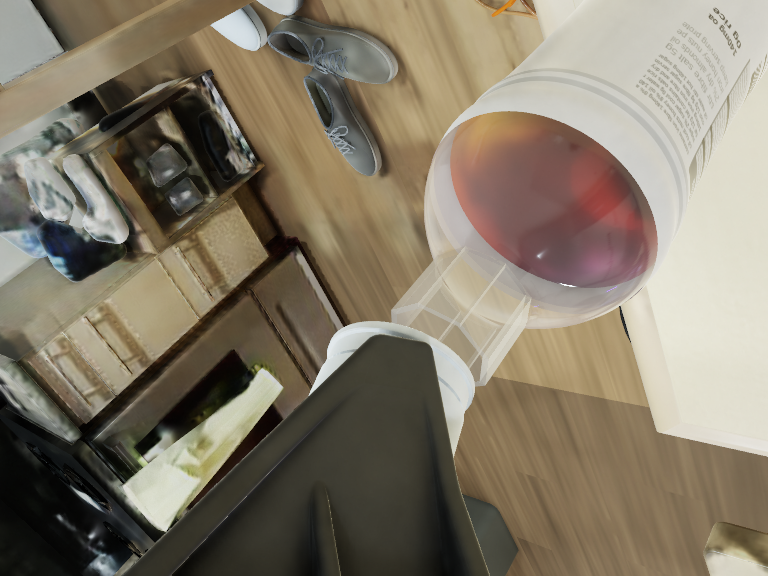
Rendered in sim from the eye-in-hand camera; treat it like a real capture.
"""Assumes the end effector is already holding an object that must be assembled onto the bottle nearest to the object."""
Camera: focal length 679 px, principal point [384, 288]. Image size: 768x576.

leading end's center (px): [401, 369]
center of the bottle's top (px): [437, 347]
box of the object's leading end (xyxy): [330, 320, 475, 413]
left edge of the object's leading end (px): [332, 336]
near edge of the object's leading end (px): [426, 333]
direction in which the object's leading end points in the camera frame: [0.32, -0.73, 0.61]
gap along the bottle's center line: 10.3 mm
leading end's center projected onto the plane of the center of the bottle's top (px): [427, 337]
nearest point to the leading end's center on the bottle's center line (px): [411, 380]
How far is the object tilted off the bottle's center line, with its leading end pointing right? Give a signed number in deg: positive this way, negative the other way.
-15
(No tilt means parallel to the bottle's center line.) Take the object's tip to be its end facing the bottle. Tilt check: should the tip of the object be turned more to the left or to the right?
right
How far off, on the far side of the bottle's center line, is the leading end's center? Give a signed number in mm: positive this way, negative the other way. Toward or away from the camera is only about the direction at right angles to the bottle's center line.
-0.8
